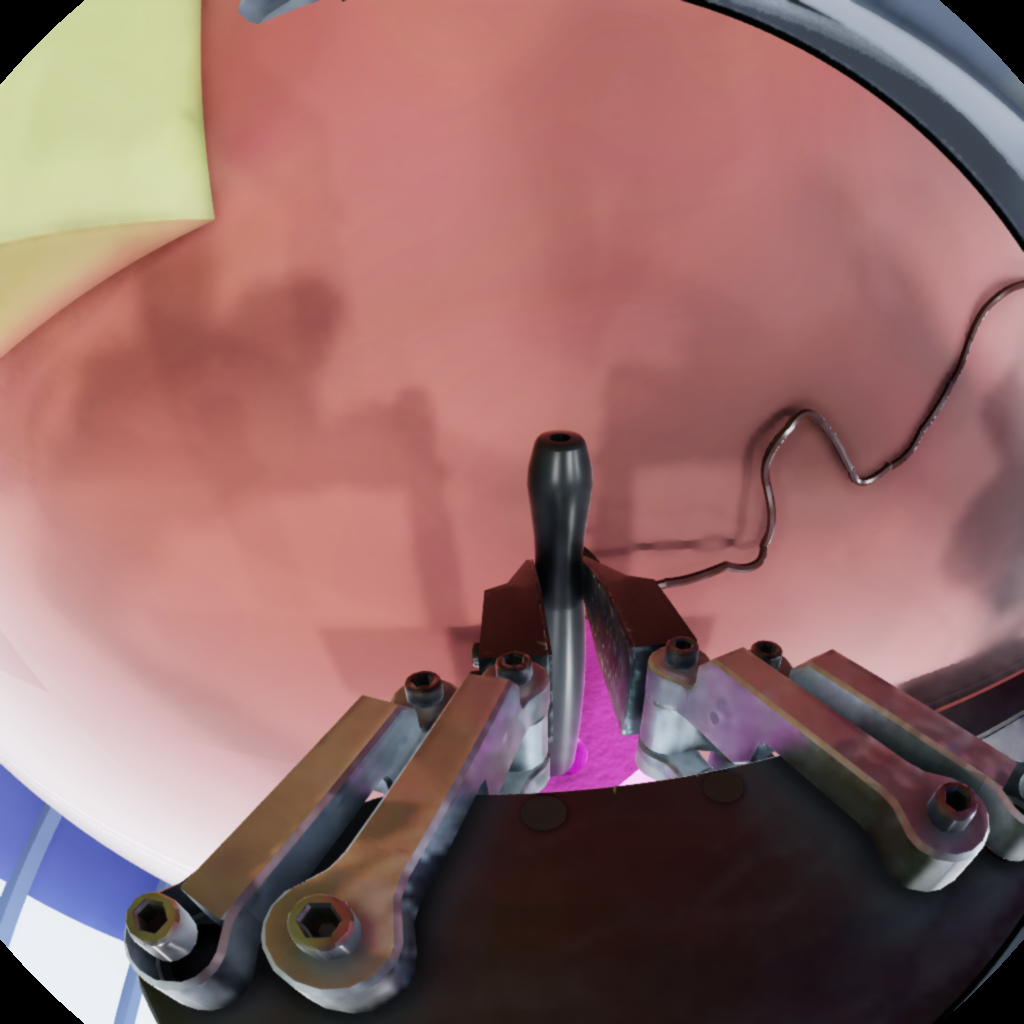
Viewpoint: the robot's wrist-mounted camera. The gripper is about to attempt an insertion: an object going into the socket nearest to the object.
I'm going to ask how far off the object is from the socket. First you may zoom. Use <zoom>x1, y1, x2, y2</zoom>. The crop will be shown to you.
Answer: <zoom>460, 630, 650, 820</zoom>
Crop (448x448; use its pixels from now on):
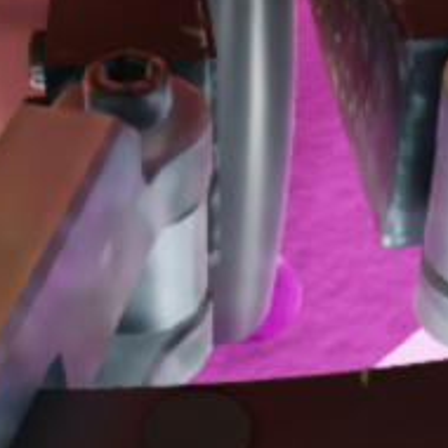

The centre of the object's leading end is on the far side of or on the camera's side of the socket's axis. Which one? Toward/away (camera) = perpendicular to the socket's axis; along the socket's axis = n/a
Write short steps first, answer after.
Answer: Leading end at (216, 301), socket at (243, 293)
Gap along the axis ≈ 3.5 mm
Pushed straight in, it lands at (216, 309)
Its miss has a component of 17.6 px towards the camera
Scale that way ≈ 4.56 px/mm
Offset = 17.6 / 4.56 = 3.9 mm
So: camera's side

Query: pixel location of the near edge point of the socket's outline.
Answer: (241, 343)

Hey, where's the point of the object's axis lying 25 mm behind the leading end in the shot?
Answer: (219, 233)

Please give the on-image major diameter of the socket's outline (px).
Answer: 117

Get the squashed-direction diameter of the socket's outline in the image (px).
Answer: 98

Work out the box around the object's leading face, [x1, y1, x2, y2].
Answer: [162, 257, 270, 348]

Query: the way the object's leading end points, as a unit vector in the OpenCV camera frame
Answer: [0.05, 0.85, 0.52]

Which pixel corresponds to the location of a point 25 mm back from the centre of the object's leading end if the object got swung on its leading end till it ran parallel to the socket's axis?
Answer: (217, 233)

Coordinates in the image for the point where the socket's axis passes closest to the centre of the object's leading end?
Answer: (244, 284)
